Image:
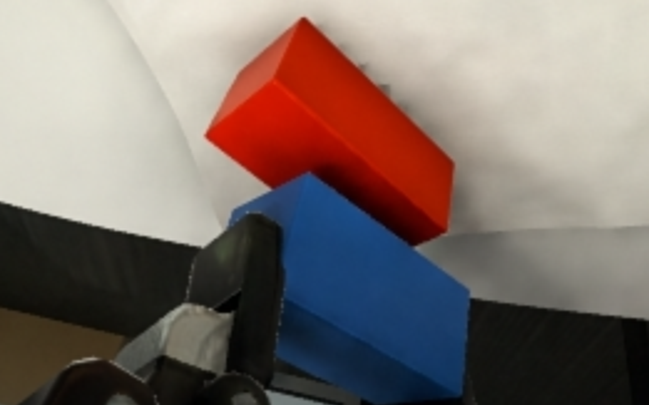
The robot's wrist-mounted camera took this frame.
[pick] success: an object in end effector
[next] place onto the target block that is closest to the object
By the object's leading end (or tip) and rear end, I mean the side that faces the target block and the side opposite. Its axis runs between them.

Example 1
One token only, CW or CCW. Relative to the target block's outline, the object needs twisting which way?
CCW
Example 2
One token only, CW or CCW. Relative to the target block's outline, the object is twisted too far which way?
CW
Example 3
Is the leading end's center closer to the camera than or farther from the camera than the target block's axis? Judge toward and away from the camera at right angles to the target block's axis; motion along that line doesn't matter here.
Farther
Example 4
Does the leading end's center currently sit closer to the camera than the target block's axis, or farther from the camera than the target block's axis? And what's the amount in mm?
Farther, 11.2 mm
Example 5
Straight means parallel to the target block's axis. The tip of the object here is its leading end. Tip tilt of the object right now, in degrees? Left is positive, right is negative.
+1.6°
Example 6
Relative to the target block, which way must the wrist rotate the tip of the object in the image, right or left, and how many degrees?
Right, 1.6 degrees
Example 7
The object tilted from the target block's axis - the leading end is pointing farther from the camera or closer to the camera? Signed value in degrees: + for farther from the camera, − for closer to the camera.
-7.2
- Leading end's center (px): (357, 250)
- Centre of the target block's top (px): (329, 187)
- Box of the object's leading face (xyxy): [232, 169, 471, 308]
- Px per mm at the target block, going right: 4.1
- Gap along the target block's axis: 8.1 mm
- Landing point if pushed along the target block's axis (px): (363, 226)
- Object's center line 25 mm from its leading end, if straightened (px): (337, 337)
